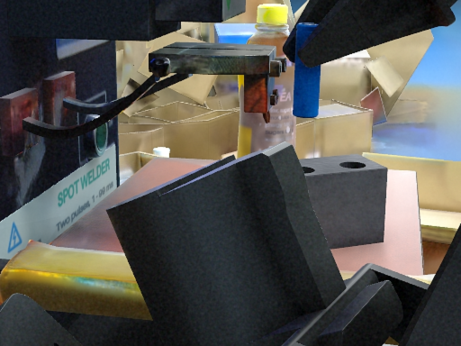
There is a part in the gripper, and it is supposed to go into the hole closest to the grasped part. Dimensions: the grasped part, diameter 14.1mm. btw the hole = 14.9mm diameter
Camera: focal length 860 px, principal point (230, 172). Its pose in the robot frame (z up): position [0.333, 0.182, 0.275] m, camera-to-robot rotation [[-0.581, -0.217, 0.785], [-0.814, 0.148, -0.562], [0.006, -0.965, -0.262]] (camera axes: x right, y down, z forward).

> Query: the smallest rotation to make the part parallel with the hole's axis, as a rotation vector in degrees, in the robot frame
[-1, 1, 0]

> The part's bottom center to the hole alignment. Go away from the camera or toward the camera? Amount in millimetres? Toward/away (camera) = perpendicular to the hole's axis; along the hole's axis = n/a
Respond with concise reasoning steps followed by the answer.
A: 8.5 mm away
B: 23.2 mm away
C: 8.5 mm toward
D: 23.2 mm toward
Bottom at (305, 115), hole at (301, 170)
Gap along the axis ≈ 28.6 mm
Pushed straight in, it lands at (303, 166)
Its miss has a component of 3.9 px away from the camera
Scale that way ≈ 0.46 px/mm
Offset = 3.9 / 0.46 = 8.5 mm
=> C

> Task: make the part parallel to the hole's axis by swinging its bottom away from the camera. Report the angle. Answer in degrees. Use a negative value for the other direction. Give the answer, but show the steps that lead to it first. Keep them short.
If it were straight, the part would be seen about 79° from end-on
It's seen about 79° from end-on
Its rear end leans 79 - 79 = 0°
=> 0

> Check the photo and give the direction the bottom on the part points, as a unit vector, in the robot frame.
[0.01, 0.02, -1.00]

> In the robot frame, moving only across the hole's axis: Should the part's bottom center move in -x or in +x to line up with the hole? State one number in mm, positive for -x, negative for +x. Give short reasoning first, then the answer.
Move right ≈ -1.4 mm, along [-0.65, -0.76, 0.00]
Move away from the camera ≈ -8.5 mm, along [0.76, -0.65, 0.00]
x: -1.4 × -0.65 + -8.5 × 0.76 = -5.6 mm
=> 5.6

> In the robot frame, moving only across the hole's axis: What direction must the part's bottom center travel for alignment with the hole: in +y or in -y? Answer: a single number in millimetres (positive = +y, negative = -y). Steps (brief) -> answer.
Move right ≈ -1.4 mm, along [-0.65, -0.76, 0.00]
Move away from the camera ≈ -8.5 mm, along [0.76, -0.65, 0.00]
y: -1.4 × -0.76 + -8.5 × -0.65 = 6.6 mm
=> 6.6
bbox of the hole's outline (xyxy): [287, 166, 314, 173]
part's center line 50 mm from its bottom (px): (309, 23)
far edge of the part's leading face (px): (305, 113)
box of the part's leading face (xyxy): [292, 113, 318, 118]
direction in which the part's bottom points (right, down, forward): [-0.03, 0.96, 0.26]
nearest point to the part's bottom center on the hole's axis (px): (302, 118)
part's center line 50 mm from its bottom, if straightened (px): (308, 23)
